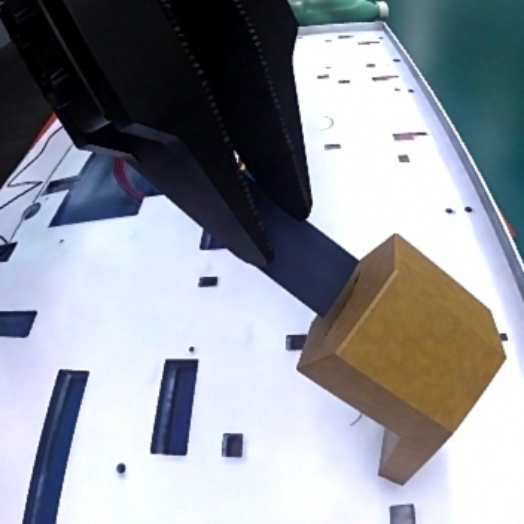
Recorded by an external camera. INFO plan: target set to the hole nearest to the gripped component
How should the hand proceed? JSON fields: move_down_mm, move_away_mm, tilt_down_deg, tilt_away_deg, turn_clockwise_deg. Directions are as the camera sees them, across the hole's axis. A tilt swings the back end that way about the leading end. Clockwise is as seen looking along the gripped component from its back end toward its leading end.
{"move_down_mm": 1.7, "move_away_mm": 0.4, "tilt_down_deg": 1, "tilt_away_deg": -6, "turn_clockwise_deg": 0}
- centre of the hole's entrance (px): [346, 300]
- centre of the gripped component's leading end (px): [344, 287]
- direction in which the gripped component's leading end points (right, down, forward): [0.79, 0.61, -0.06]
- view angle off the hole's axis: 76 deg
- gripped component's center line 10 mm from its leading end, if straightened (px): [302, 256]
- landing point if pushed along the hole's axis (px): [352, 293]
